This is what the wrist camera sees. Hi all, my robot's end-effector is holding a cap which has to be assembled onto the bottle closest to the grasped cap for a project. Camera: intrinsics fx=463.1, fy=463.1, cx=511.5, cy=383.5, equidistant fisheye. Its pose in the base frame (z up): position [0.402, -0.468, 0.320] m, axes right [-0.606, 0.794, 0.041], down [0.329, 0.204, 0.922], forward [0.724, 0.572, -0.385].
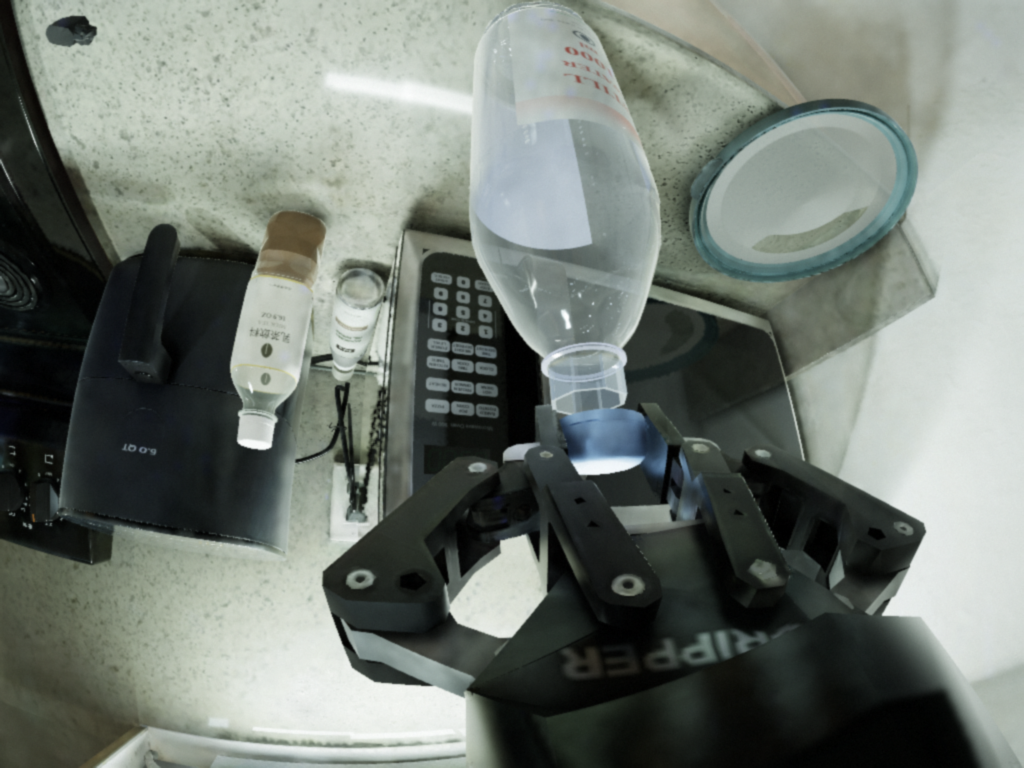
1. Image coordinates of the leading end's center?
(598, 422)
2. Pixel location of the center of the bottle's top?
(589, 402)
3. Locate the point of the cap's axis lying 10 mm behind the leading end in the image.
(601, 450)
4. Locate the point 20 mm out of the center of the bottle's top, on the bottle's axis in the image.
(594, 460)
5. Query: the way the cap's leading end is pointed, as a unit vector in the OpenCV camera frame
[-0.02, -0.92, 0.39]
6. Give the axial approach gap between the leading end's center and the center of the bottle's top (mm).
4.4
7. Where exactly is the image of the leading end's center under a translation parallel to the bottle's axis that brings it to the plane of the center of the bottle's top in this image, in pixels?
(597, 411)
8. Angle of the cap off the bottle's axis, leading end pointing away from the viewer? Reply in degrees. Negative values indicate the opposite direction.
0
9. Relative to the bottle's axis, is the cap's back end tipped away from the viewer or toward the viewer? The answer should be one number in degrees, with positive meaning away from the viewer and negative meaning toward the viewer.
0
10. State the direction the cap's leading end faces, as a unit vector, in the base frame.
[-0.01, 0.02, -1.00]
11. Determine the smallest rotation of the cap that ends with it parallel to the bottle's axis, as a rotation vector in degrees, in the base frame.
[-1, 0, 0]
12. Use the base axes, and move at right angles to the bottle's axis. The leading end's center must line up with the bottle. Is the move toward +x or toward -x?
-x
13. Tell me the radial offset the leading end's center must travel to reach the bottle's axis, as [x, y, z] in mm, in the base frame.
[-4.6, -9.2, 0.0]
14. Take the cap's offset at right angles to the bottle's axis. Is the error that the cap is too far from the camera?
Yes
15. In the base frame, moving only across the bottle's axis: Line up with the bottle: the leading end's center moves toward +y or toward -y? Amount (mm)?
9.2 mm -y
